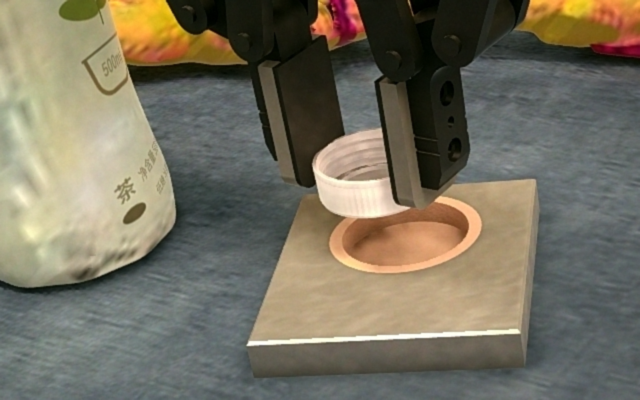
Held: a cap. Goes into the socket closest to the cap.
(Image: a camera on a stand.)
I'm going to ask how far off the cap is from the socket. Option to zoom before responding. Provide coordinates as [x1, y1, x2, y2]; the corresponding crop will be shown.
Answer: [280, 110, 540, 370]
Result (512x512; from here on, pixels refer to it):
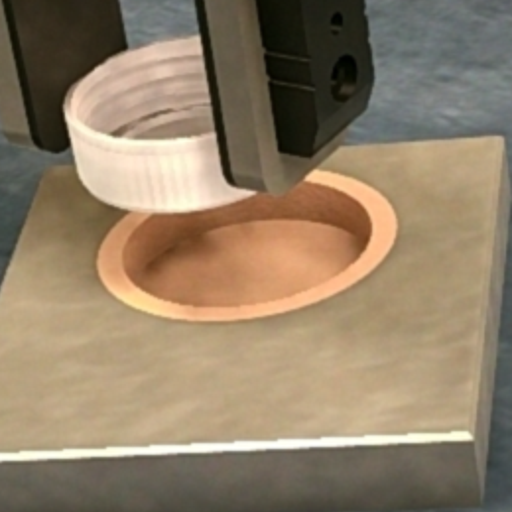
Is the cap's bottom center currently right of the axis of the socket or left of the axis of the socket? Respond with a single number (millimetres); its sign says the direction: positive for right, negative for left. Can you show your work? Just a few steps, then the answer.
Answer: Bottom at (192, 160), socket at (246, 241)
Gap along the axis ≈ 18.1 mm
Pushed straight in, it lands at (212, 272)
Its miss has a component of 38.6 px left
Scale that way ≈ 7.03 px/mm
Offset = 38.6 / 7.03 = 5.5 mm
Final answer: -5.5
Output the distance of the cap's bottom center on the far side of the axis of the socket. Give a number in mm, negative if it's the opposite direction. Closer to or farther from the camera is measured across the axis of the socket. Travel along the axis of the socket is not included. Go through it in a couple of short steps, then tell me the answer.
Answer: Bottom at (192, 160), socket at (246, 241)
Gap along the axis ≈ 18.1 mm
Pushed straight in, it lands at (212, 272)
Its miss has a component of 25.0 px closer to the camera
Scale that way ≈ 3.44 px/mm
Offset = 25.0 / 3.44 = 7.3 mm
Final answer: -7.3
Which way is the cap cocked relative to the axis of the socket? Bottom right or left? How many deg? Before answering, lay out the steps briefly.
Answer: Bottom at (192, 160)
10 mm back along its center line: (182, 96)
If it were straight, that would be at (181, 96)
The difference has a component of 0.4 px right
At about 7.31 px/mm, that's 0.4 / 7.31 = 0.1 mm
Its top leans asin(0.1 / 10) = 1° that way, so its bottom points left
Final answer: Left, 1°
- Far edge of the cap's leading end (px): (185, 109)
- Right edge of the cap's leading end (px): (306, 141)
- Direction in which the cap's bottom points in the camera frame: [0.16, 0.87, 0.46]
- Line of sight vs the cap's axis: 63°
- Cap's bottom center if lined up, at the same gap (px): (227, 130)
